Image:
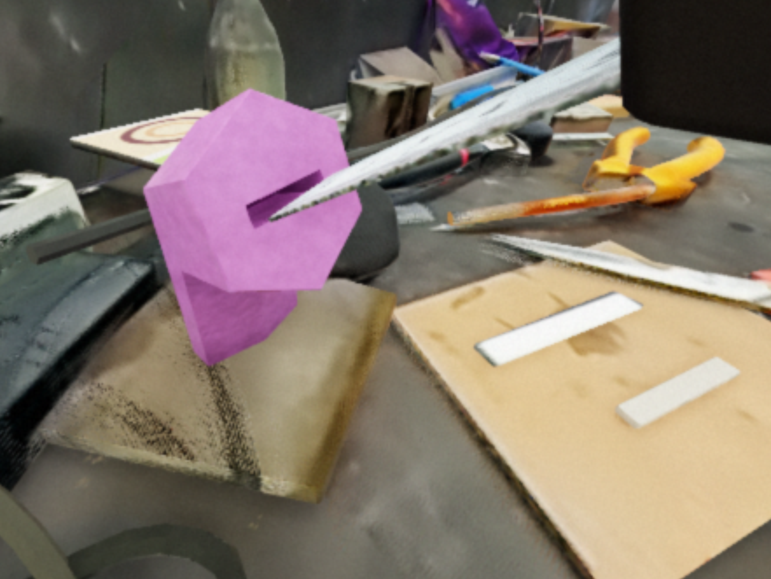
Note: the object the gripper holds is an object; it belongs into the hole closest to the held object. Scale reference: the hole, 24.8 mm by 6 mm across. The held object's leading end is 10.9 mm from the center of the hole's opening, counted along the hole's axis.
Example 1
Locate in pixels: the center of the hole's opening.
[289, 197]
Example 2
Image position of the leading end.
[301, 198]
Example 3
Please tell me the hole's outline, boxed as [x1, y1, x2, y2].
[244, 169, 327, 229]
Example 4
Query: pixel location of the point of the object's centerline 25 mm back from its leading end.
[389, 159]
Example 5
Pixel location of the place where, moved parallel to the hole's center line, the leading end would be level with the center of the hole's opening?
[273, 199]
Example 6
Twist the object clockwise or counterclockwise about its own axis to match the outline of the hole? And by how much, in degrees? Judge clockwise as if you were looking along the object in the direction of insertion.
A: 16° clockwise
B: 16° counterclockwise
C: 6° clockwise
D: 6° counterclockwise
C
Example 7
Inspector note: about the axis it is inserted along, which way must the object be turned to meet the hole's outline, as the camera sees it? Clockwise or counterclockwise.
clockwise
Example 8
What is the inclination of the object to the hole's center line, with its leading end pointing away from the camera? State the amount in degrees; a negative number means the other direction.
+4
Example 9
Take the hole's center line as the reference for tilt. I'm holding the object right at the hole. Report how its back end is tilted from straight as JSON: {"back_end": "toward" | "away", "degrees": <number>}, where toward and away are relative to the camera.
{"back_end": "toward", "degrees": 4}
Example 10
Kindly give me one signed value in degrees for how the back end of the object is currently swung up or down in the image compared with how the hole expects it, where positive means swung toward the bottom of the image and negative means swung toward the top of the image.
-12°
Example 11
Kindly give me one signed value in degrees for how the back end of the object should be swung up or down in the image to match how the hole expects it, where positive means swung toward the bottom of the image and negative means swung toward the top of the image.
+12°
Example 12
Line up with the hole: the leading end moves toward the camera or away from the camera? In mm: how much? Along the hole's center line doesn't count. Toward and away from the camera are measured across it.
5 mm away
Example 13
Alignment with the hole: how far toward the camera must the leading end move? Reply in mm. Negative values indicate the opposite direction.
-5
